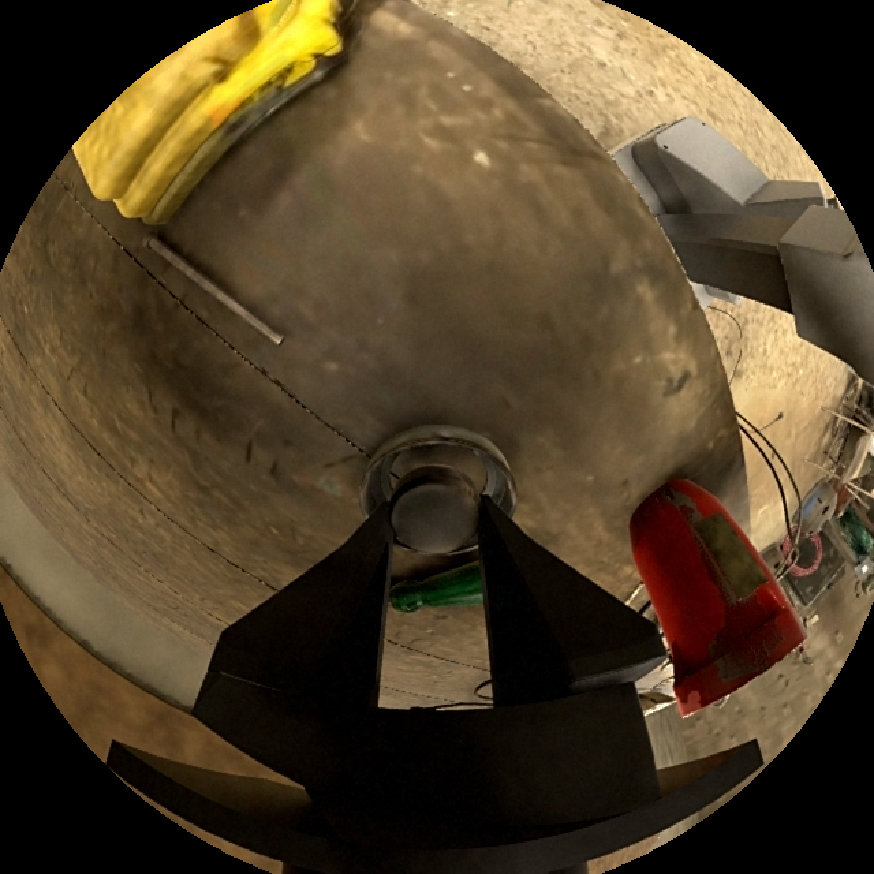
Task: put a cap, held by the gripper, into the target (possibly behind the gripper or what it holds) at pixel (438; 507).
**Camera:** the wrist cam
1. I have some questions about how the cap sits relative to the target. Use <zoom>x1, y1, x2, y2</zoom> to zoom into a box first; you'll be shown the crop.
<zoom>320, 340, 580, 600</zoom>
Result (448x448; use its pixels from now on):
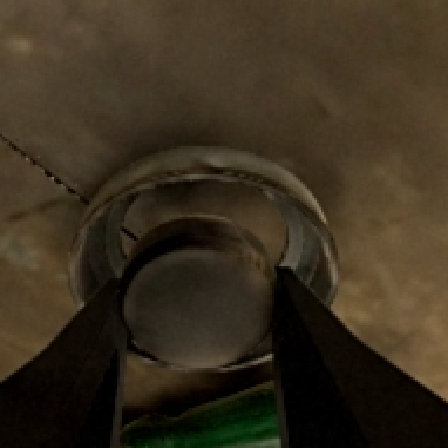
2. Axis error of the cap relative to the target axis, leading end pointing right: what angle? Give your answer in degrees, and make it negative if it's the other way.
0
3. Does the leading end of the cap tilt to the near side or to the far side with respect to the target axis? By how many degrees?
10° to the far side
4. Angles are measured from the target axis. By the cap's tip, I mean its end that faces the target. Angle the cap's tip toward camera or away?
toward
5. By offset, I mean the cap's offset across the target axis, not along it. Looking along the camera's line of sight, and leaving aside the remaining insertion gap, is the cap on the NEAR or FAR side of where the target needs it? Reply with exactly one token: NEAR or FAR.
NEAR
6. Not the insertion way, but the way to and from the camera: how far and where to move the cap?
9.3 mm farther from the camera
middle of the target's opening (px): [203, 289]
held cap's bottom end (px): [198, 281]
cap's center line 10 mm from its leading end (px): [198, 309]
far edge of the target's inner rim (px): [202, 368]
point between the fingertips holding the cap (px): [198, 294]
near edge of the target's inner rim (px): [204, 179]
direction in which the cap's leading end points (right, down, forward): [0.00, -0.37, 0.93]
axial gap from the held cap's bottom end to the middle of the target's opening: 7.1 mm
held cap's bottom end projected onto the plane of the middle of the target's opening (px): [199, 258]
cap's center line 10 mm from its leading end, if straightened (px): [198, 316]
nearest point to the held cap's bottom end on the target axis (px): [203, 312]
